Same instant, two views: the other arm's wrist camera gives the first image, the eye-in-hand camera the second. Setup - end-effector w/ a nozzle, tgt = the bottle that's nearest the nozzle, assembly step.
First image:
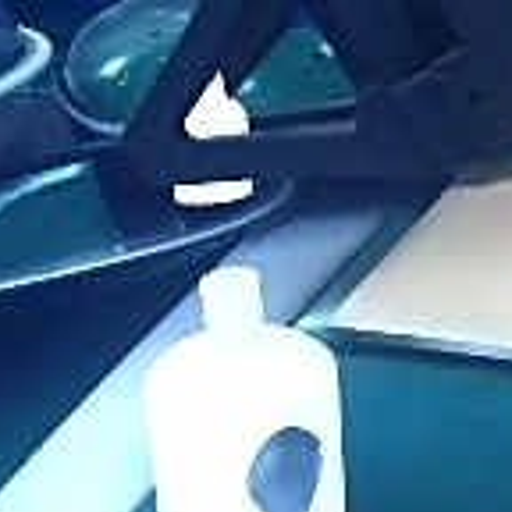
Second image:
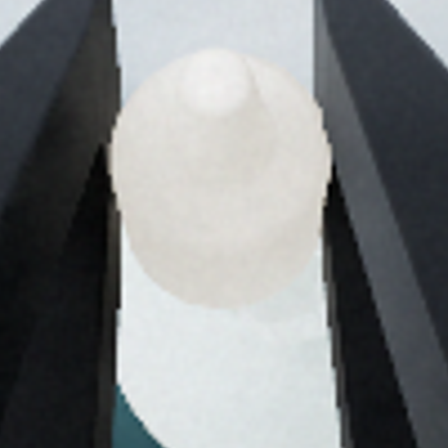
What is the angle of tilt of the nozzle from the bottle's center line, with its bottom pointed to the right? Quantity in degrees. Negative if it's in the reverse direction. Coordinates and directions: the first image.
-1
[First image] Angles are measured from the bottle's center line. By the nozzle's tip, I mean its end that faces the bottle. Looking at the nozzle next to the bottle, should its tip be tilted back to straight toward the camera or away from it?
Its tip should be tilted back away from the camera.
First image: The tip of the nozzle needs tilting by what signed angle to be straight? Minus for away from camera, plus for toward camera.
-5°
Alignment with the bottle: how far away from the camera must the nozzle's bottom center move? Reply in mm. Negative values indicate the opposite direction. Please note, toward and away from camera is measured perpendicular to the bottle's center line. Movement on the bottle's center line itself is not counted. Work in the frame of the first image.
+2
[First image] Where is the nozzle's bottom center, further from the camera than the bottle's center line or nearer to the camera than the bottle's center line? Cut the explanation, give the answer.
Nearer
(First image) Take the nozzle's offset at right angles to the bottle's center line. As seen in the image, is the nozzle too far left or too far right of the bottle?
Too far left
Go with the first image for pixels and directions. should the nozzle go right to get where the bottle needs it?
yes
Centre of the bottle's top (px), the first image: (228, 277)
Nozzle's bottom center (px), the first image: (213, 193)
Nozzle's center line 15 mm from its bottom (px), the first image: (207, 131)
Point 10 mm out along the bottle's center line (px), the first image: (224, 239)
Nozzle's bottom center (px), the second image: (223, 210)
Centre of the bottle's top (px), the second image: (274, 260)
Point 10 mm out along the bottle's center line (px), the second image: (265, 240)
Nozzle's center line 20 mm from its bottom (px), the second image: (212, 144)
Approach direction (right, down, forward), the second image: [0.08, 0.30, 0.95]
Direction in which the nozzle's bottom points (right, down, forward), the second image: [0.00, 0.32, 0.95]
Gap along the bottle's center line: 22 mm
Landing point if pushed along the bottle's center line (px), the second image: (251, 259)
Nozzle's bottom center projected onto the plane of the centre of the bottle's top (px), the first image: (223, 281)
